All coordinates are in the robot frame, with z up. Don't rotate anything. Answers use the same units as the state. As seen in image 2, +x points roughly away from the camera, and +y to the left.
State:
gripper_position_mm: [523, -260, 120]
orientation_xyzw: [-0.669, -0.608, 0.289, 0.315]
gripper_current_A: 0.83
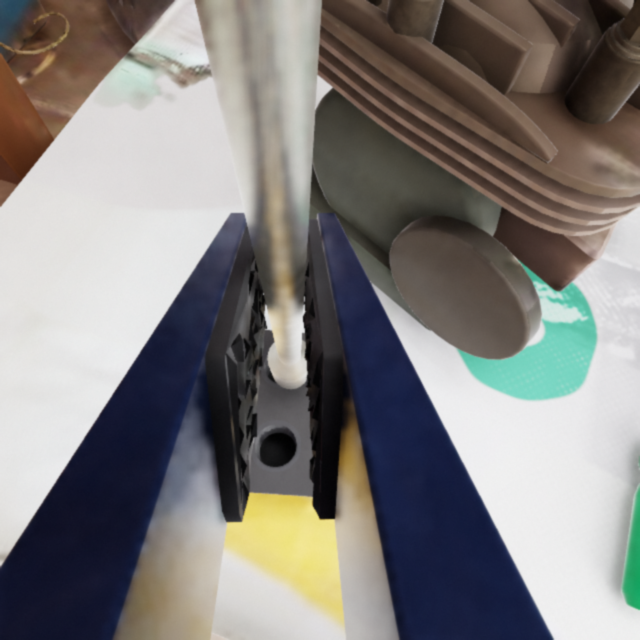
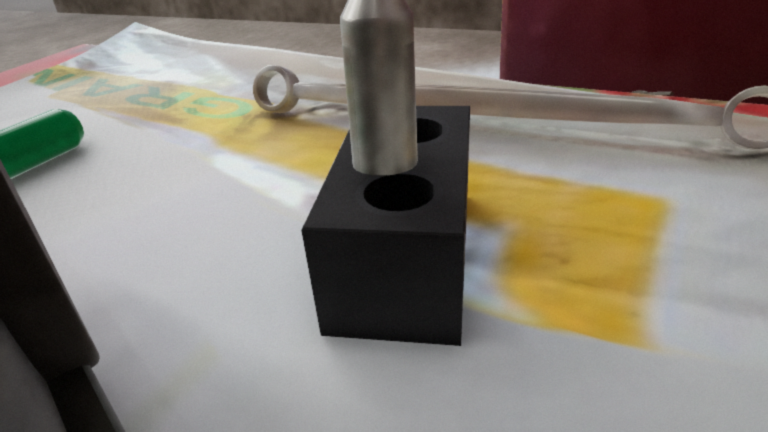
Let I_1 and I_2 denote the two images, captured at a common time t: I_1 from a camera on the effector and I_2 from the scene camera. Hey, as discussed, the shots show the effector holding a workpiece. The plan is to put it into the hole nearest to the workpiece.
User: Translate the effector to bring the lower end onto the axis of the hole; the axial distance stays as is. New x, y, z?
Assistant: [518, -263, 120]
